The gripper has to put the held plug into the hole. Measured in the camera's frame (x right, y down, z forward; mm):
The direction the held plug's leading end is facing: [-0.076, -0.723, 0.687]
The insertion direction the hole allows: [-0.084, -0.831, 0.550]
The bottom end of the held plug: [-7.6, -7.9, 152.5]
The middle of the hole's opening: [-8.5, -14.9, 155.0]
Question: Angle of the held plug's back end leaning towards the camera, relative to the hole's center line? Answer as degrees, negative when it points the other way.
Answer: +10.0
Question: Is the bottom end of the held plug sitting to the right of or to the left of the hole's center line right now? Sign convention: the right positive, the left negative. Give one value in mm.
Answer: 0
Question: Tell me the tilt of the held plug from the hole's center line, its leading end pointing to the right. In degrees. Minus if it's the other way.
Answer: +0.4
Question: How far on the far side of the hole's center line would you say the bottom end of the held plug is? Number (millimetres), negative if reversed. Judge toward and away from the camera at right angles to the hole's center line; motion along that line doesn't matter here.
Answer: +2
